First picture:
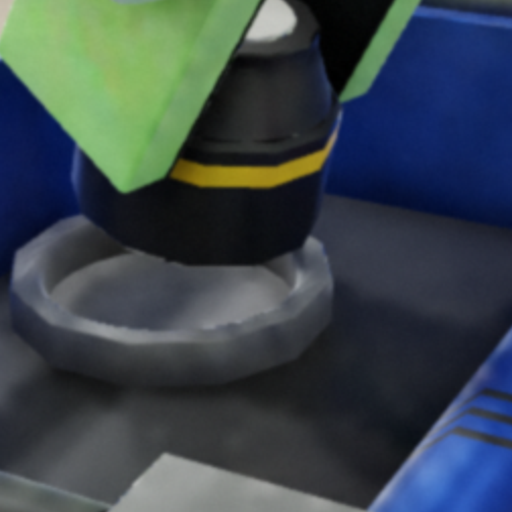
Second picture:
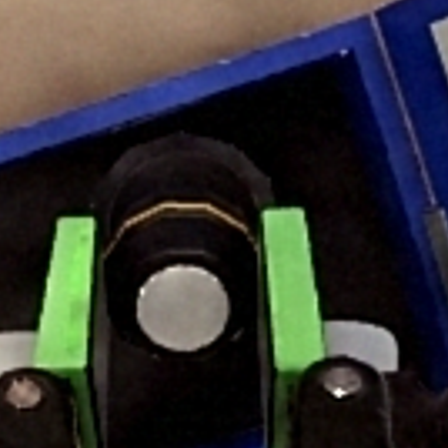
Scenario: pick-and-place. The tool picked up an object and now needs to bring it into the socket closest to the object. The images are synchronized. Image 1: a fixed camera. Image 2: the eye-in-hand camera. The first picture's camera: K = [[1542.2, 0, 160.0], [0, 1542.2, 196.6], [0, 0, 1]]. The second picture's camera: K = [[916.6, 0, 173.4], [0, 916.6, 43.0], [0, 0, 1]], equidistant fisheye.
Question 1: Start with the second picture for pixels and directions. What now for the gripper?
Swing the object's rear end 12 degrees toward the top of the picture, pivoting on its leading end. Move the object 4 mm toward the top of the picture. Then push it straight in.
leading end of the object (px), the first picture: [194, 202]
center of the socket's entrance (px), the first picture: [170, 264]
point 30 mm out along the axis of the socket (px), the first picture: [165, 25]
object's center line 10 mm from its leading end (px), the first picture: [206, 127]
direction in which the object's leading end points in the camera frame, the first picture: [-0.13, 0.84, 0.53]
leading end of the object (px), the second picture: [183, 258]
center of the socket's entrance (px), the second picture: [184, 230]
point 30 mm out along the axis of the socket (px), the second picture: [180, 249]
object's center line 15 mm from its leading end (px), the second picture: [183, 287]
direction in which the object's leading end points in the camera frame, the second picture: [0.01, -0.11, 0.99]
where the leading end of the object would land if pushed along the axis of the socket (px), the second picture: [184, 251]
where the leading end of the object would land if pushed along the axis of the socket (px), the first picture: [195, 275]
